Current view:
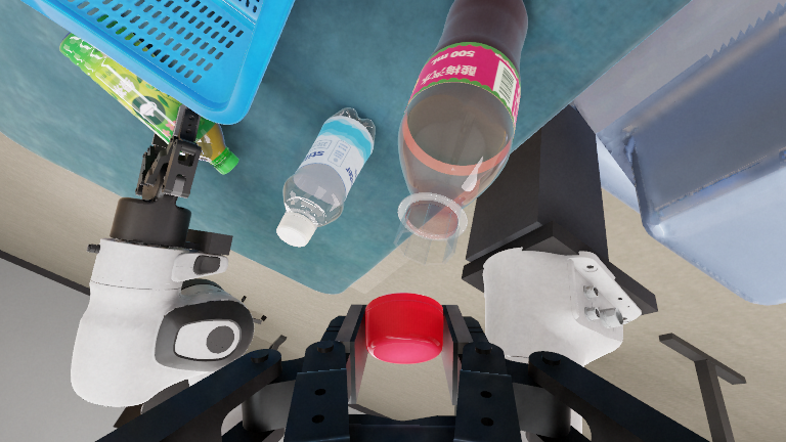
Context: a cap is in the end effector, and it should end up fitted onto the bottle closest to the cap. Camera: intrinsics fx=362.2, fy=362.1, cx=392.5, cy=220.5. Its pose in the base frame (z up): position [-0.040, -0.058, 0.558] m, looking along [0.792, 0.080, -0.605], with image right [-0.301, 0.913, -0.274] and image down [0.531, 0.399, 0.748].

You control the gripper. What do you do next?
Swing the cap's rear end 15° left, pivoting on its leading end. Shift the cap 13.1 mm towards the camera. Then slide it straight on.

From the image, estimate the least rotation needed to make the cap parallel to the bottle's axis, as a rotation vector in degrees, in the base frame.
[14, 5, 0]

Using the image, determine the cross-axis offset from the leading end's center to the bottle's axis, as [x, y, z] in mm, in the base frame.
[-13.0, -2.3, 0.0]

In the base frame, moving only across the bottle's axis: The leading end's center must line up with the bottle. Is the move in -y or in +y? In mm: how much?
-y, 2.3 mm

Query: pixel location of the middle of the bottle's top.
(423, 248)

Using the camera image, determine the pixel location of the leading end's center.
(404, 310)

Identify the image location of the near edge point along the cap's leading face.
(409, 292)

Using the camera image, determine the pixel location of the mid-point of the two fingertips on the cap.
(404, 332)

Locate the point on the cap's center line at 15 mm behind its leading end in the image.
(404, 346)

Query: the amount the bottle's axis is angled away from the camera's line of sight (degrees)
55°

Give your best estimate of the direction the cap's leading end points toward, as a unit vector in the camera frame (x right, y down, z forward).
[0.02, -0.78, 0.63]

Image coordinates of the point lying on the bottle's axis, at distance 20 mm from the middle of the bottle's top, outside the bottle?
(412, 288)

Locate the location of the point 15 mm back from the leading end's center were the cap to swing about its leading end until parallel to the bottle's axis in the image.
(394, 344)

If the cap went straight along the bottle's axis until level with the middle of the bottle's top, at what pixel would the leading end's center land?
(417, 263)
